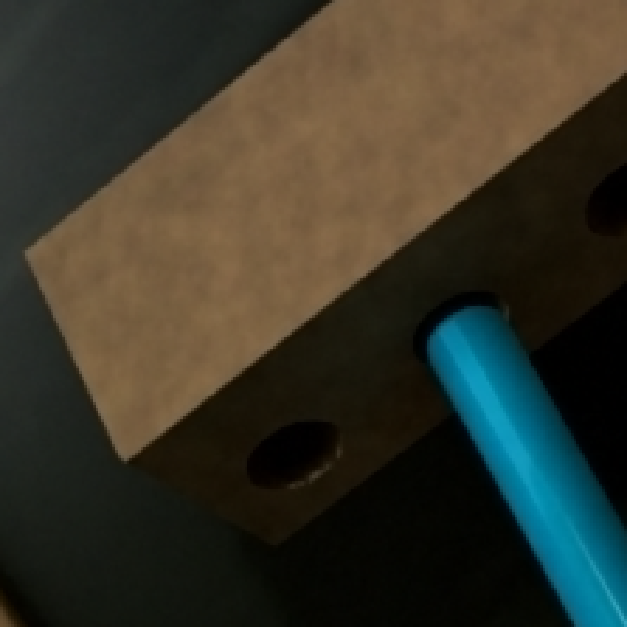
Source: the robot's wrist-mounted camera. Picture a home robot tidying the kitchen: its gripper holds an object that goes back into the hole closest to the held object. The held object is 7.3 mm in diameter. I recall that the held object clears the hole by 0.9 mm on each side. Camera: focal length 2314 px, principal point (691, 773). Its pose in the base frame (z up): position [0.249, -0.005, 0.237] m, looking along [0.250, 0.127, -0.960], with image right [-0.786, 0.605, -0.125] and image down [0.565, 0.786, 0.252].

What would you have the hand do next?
Shift the object 2.7 mm away from the camera. Then guide it straight in.

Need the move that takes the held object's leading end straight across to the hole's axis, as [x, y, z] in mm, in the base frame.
[0.8, 1.4, -2.2]

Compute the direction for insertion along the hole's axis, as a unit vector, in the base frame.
[0.00, -0.85, -0.53]

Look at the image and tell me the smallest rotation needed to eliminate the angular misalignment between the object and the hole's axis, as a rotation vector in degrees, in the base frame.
[0, 0, 0]
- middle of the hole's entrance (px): (461, 329)
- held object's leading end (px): (462, 331)
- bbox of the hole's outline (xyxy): [413, 291, 508, 365]
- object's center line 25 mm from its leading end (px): (590, 558)
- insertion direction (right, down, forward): [-0.45, -0.80, 0.40]
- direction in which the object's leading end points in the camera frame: [-0.45, -0.80, 0.40]
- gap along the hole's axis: 2.1 mm
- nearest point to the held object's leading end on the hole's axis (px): (471, 347)
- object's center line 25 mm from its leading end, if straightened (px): (590, 557)
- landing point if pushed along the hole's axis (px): (452, 312)
